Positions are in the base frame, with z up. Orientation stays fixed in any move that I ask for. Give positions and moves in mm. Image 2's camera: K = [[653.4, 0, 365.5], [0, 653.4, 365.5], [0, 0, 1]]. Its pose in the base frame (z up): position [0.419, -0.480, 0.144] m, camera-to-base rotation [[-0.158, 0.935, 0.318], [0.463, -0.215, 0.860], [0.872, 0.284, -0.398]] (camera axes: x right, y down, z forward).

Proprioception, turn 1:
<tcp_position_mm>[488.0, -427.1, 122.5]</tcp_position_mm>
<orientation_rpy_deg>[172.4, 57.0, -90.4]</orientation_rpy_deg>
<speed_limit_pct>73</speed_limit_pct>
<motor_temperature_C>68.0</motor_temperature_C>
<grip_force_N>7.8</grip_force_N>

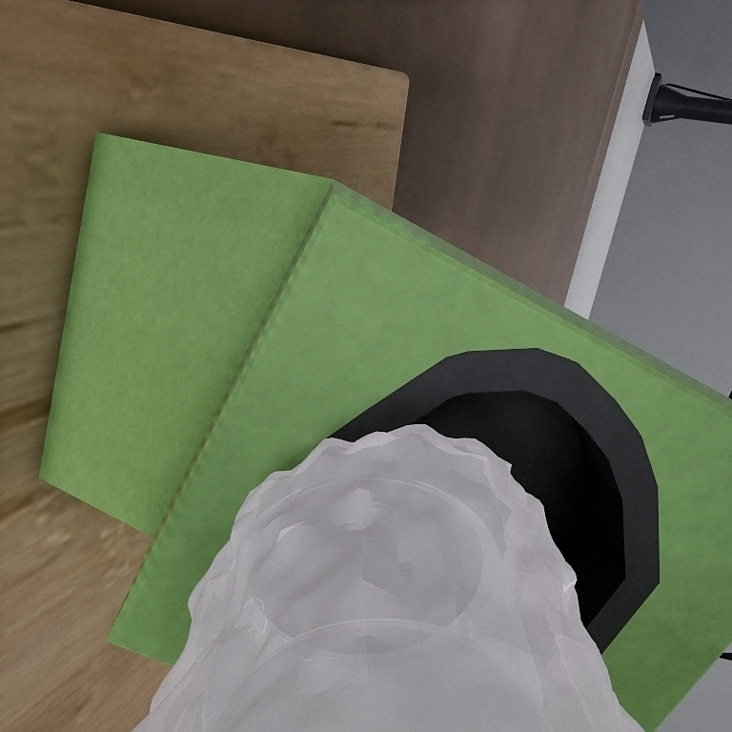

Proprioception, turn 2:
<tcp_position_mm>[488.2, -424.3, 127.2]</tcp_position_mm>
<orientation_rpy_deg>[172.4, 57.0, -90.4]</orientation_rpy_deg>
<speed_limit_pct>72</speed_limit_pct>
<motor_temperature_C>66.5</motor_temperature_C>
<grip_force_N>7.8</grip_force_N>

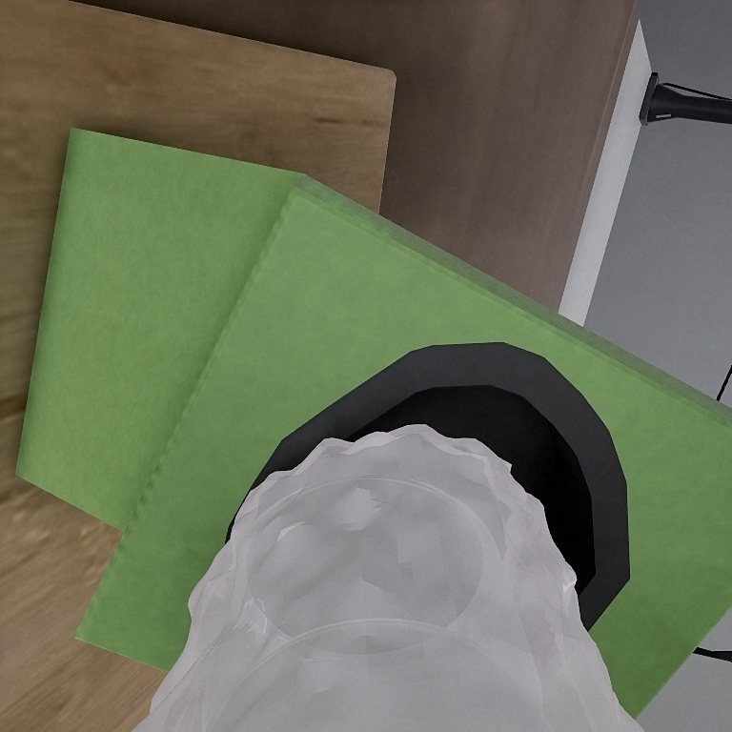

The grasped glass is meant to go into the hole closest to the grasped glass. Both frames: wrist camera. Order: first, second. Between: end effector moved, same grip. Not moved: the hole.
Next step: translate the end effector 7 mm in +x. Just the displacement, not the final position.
[7.0, 0.0, 0.0]

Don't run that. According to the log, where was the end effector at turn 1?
[488.0, -427.1, 122.5]
